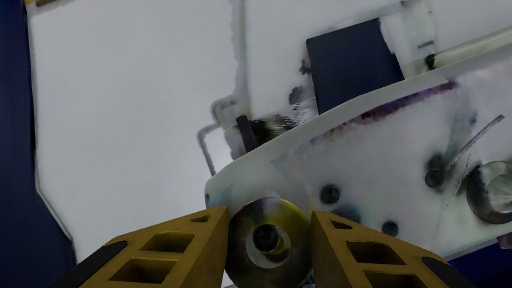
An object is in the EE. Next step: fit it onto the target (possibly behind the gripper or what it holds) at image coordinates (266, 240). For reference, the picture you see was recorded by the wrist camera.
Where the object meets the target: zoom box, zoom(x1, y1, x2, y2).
zoom(220, 118, 390, 288)
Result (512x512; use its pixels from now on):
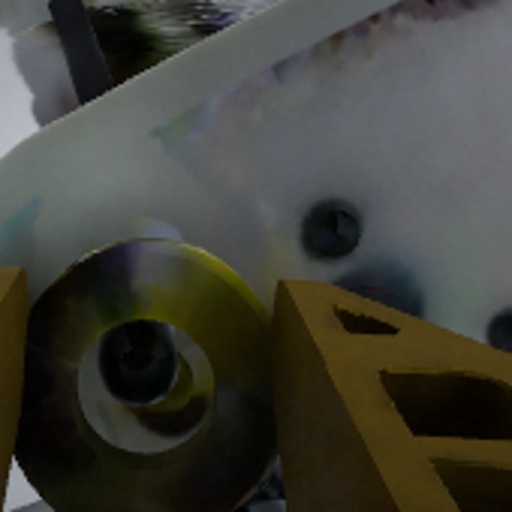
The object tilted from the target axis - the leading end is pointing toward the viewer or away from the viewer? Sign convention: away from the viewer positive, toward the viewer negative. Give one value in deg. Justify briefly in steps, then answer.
Leading end at (142, 379)
10 mm back along its center line: (140, 407)
If it were straight, that would be at (147, 414)
The difference has a component of 7.9 px toward the viewer
At about 8.52 px/mm, that's 7.9 / 8.52 = 0.9 mm
Its tail end leans asin(0.9 / 10) = 5° that way, so its leading end points away from the viewer
Answer: 5
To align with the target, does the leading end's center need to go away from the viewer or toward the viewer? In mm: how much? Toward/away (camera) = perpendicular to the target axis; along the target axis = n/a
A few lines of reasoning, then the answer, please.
Leading end at (142, 379), target at (139, 367)
Gap along the axis ≈ 4.2 mm
Pushed straight on, it lands at (140, 366)
Its miss has a component of 1.5 px toward the viewer
Scale that way ≈ 7.33 px/mm
Offset = 1.5 / 7.33 = 0.2 mm
Answer: Away, 0.2 mm
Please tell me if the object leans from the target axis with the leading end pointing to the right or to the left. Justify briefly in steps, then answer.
Leading end at (142, 379)
10 mm back along its center line: (140, 407)
If it were straight, that would be at (147, 414)
The difference has a component of 6.1 px to the left
At about 8.58 px/mm, that's 6.1 / 8.58 = 0.7 mm
Its tail end leans asin(0.7 / 10) = 4° that way, so its leading end points to the right
Answer: Right
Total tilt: 7°
